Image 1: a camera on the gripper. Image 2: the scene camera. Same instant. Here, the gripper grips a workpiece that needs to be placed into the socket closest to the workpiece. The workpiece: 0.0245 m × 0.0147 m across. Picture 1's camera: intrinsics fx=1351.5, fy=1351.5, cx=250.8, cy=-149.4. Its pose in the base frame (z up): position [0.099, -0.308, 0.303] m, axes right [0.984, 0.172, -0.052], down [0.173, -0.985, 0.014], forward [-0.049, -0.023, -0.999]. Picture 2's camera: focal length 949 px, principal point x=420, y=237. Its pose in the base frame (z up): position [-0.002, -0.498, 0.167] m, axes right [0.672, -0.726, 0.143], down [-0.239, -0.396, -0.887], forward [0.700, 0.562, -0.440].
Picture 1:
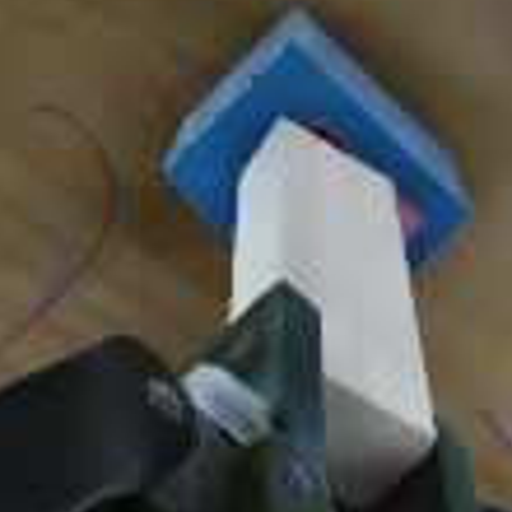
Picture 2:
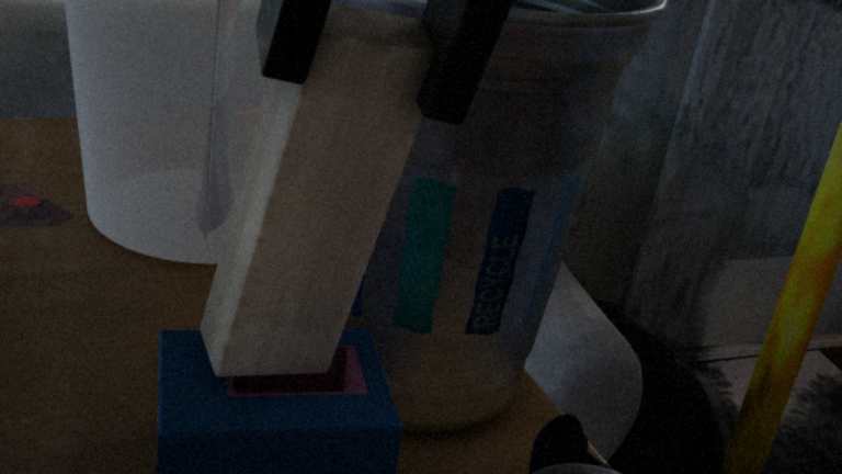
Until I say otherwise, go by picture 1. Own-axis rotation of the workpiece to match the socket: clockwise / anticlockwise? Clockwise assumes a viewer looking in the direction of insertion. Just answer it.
clockwise

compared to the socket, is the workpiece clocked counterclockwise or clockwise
counterclockwise

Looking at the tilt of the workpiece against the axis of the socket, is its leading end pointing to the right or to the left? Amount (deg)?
left, 2°

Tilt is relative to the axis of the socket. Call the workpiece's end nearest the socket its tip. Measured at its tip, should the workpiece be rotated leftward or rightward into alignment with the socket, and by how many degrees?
Rightward, 2°

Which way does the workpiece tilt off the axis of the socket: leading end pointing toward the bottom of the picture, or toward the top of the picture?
up

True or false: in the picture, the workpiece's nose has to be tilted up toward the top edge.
False

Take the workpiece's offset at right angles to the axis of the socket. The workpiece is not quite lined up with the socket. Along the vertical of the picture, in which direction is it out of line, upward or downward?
Upward

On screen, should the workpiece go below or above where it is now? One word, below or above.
below

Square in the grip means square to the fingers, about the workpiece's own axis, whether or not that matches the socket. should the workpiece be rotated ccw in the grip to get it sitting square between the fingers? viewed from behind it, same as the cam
no

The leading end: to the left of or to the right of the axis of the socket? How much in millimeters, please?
left, 4.3 mm

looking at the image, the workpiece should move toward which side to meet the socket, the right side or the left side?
the right side
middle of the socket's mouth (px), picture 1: x=338, y=201
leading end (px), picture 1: x=316, y=178
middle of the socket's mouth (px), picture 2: x=294, y=369
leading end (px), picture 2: x=263, y=351
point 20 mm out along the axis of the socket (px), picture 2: x=302, y=288
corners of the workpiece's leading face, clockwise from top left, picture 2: x=198, y=329, x=307, y=328, x=328, y=374, x=214, y=378
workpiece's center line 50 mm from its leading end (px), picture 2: x=329, y=148
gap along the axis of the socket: 4.0 mm
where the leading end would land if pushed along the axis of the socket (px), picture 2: x=262, y=367
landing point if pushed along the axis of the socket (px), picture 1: x=316, y=173
